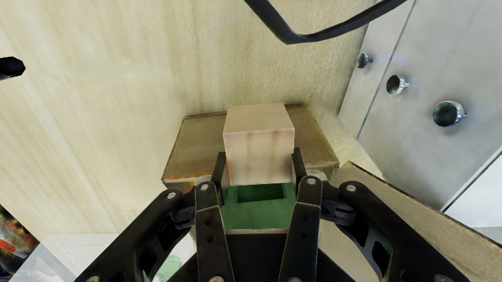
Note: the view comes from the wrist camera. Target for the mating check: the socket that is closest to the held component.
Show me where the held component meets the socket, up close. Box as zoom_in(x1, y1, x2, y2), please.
zoom_in(170, 100, 330, 260)
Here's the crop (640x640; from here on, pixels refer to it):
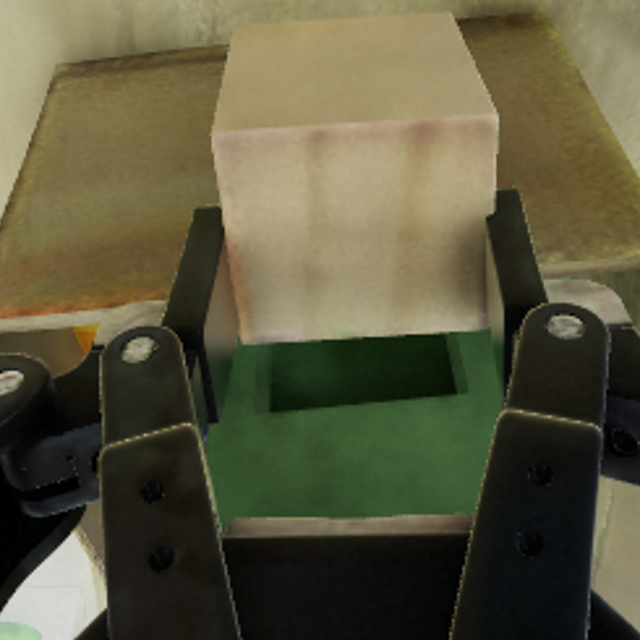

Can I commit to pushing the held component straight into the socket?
Not yet. Swing the held component's back end 3° left and 8° closer to the camera, pivoting on its leading end. Move the held component 2.5 mm left and 11.9 mm farther from the camera. Then push it straight in.

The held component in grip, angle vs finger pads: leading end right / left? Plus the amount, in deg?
2° left
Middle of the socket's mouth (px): [353, 316]
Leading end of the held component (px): [357, 259]
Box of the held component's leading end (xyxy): [240, 191, 490, 346]
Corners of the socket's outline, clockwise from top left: [259, 253], [435, 235], [469, 393], [254, 414]
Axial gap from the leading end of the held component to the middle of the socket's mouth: 30.7 mm
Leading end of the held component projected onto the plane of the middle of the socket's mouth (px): [367, 352]
